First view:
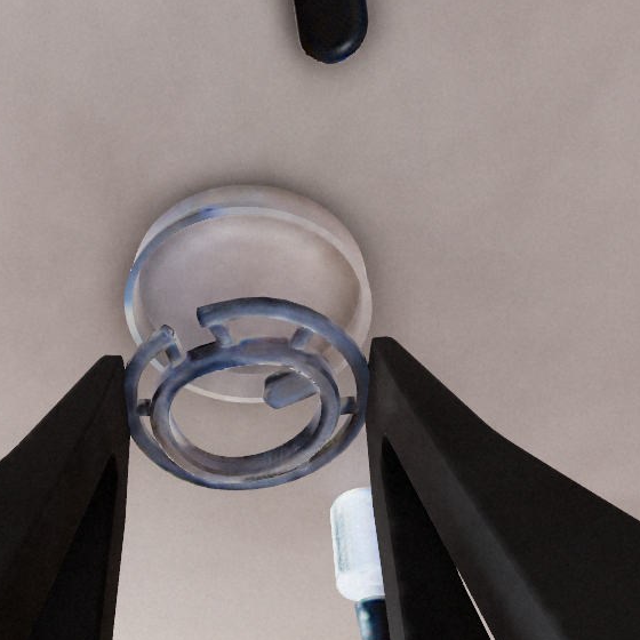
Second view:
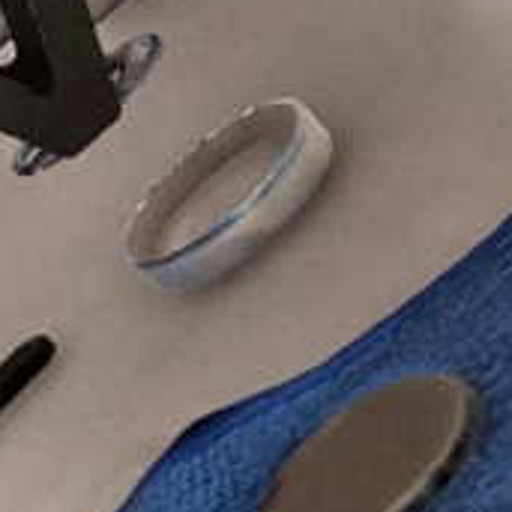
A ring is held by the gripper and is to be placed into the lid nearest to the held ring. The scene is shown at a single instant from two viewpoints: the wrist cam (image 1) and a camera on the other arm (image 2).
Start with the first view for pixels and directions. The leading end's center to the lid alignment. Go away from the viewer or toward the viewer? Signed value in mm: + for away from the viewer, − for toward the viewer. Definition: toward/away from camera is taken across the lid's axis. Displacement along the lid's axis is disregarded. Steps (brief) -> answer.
The first view: leading end at (241, 397), lid at (247, 314)
The second view: leading end at (90, 110), lid at (210, 182)
Let g be the gap along the axis, d the offset away from the first view's camera, and s the offset to the right in the first view
s ≈ -0.1 mm
In the first view it looks 13.0 mm out along the axis: 0.61 g + 0.79 d = 13.0
In the second view it looks 28.3 mm out along the axis: 0.94 g - 0.02 d + 0.35 s = 28.3
Solving: g = 30.0 mm, d = -6.7 mm
So: 6.7
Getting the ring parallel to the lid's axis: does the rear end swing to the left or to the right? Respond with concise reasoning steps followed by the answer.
Leading end at (241, 397)
10 mm back along its center line: (242, 444)
If it were straight, that would be at (238, 445)
The difference has a component of 3.7 px to the right
At about 6.98 px/mm, that's 3.7 / 6.98 = 0.5 mm
Its rear end leans asin(0.5 / 10) = 3° that way, so its leading end points to the left
So: Left
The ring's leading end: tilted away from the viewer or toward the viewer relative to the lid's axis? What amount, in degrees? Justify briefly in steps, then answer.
If it were straight, the ring would be seen about 44° from end-on
It's seen about 43° from end-on
Its rear end leans 44 - 43 = 1° toward the viewer, so its leading end points away from the viewer
So: Away, 1°
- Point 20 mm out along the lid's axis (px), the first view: (243, 385)
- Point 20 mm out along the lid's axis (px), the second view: (148, 119)
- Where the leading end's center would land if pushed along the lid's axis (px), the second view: (184, 204)
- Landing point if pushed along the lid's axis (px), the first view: (248, 285)
